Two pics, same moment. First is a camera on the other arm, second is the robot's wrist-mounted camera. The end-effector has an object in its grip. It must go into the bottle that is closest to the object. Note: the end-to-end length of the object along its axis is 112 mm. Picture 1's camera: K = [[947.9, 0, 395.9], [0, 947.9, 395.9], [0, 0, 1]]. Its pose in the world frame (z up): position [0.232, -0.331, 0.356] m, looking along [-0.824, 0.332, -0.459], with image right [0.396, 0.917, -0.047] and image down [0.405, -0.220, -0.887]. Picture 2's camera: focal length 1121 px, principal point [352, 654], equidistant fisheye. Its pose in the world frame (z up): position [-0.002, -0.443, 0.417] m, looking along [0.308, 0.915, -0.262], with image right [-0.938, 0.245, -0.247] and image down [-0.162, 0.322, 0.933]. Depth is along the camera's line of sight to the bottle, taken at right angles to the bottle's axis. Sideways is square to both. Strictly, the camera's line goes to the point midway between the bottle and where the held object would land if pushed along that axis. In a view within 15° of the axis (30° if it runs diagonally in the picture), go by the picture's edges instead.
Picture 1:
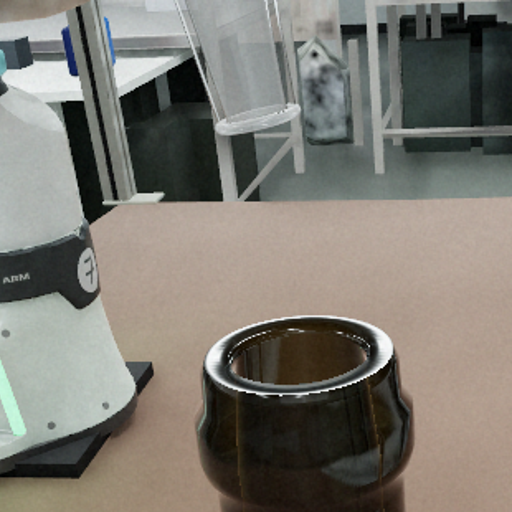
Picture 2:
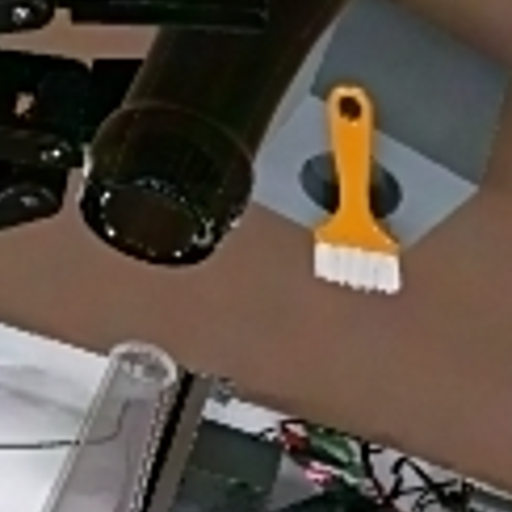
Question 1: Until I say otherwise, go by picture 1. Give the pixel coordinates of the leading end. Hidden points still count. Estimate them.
[259, 124]
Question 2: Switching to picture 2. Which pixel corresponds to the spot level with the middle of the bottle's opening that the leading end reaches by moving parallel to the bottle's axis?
[197, 226]
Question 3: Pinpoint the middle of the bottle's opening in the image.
[147, 224]
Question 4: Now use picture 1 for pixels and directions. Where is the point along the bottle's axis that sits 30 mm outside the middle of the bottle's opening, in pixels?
[278, 146]
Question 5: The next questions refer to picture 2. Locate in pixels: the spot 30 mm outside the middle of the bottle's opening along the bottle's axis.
[93, 353]
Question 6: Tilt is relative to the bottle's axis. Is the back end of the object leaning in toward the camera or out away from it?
toward
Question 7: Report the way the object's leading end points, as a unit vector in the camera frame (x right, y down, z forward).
[0.18, -0.89, 0.41]
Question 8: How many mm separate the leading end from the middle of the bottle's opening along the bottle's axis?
31 mm
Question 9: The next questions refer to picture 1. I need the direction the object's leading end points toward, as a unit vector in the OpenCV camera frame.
[0.21, 0.89, 0.42]
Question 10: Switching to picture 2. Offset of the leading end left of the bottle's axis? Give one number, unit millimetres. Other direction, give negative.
-9
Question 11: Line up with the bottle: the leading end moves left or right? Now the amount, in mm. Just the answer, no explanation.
9 mm left
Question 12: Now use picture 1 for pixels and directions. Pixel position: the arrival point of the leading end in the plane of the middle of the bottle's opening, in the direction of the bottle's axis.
[282, 327]
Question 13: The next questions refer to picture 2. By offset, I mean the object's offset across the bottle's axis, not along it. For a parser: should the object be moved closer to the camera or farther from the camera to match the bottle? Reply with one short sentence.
It should be moved farther from the camera.
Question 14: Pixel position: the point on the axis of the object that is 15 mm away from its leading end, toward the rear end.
[119, 430]
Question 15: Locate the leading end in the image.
[143, 362]
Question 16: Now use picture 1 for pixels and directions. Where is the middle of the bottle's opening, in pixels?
[299, 352]
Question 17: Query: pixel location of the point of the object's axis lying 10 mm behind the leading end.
[240, 51]
